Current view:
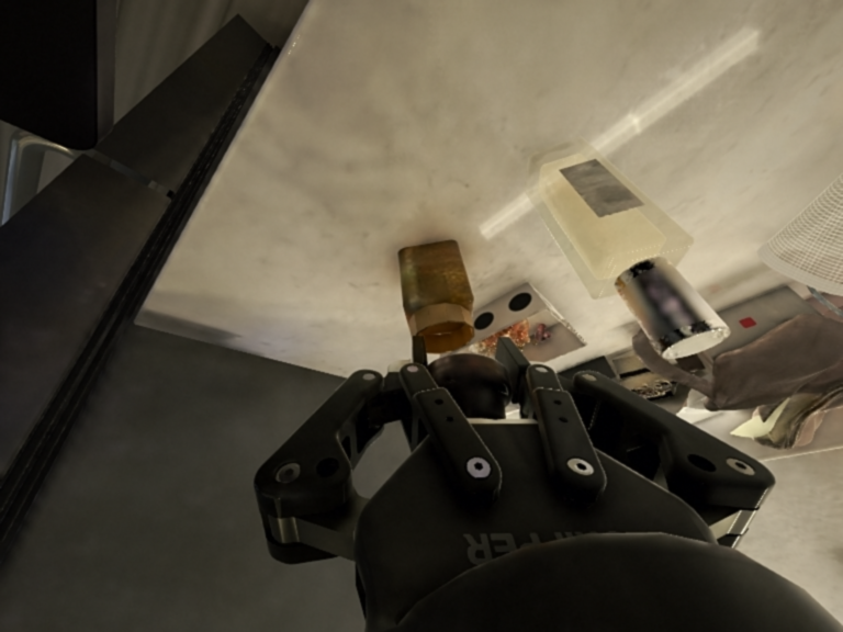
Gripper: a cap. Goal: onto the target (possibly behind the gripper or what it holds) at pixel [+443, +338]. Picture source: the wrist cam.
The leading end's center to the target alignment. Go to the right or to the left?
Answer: Left
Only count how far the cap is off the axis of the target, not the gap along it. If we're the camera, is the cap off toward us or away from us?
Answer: toward us
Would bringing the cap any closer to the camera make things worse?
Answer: Yes
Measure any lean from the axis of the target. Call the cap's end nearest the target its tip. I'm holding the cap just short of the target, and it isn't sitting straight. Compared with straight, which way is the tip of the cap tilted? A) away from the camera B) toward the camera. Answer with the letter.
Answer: A
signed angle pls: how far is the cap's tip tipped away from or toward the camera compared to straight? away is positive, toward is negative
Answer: +13°
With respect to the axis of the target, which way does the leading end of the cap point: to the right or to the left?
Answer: Right
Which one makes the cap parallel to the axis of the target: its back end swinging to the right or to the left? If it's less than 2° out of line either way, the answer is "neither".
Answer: Right
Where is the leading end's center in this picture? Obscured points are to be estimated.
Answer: (464, 375)
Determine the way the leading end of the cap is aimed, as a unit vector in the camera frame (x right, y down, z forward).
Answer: [0.04, -0.69, 0.72]
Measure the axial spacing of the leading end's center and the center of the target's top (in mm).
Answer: 27 mm
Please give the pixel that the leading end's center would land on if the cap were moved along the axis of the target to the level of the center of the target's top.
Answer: (453, 333)
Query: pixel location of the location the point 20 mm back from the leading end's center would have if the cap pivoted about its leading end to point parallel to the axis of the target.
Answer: (473, 412)
